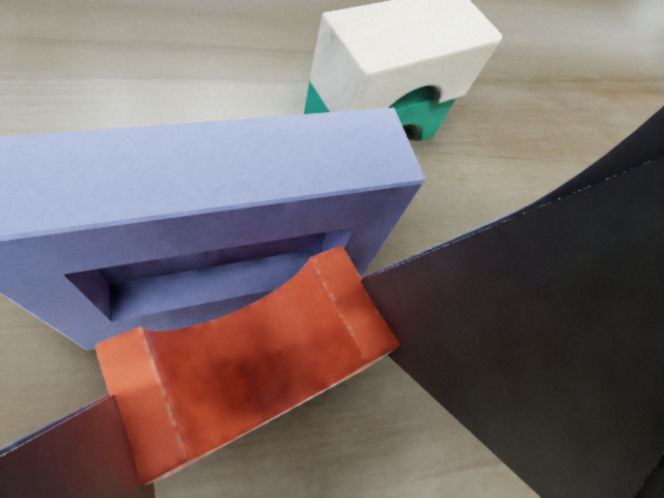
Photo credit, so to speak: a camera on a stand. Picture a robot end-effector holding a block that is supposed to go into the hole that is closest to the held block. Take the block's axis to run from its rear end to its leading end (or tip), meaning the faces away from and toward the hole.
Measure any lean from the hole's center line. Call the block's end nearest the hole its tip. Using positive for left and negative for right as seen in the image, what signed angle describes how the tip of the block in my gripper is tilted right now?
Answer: 12°

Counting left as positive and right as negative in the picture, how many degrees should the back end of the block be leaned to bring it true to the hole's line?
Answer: 12°

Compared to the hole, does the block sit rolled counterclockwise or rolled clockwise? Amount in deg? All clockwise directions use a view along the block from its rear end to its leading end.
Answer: 0 deg

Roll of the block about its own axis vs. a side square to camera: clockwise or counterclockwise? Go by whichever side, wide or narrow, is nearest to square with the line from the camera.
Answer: clockwise

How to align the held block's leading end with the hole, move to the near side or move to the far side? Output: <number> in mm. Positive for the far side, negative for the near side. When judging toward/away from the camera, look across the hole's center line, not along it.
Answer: -2.2

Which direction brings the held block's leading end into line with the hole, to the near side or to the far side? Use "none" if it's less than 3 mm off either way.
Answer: none
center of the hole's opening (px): (226, 277)
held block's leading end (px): (232, 306)
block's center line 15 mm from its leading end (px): (255, 358)
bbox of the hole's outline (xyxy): [63, 227, 354, 321]
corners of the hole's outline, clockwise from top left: (63, 274), (354, 227), (330, 278), (111, 321)
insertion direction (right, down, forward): [-0.27, -0.88, 0.39]
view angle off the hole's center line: 67 deg
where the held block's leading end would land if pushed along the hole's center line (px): (227, 279)
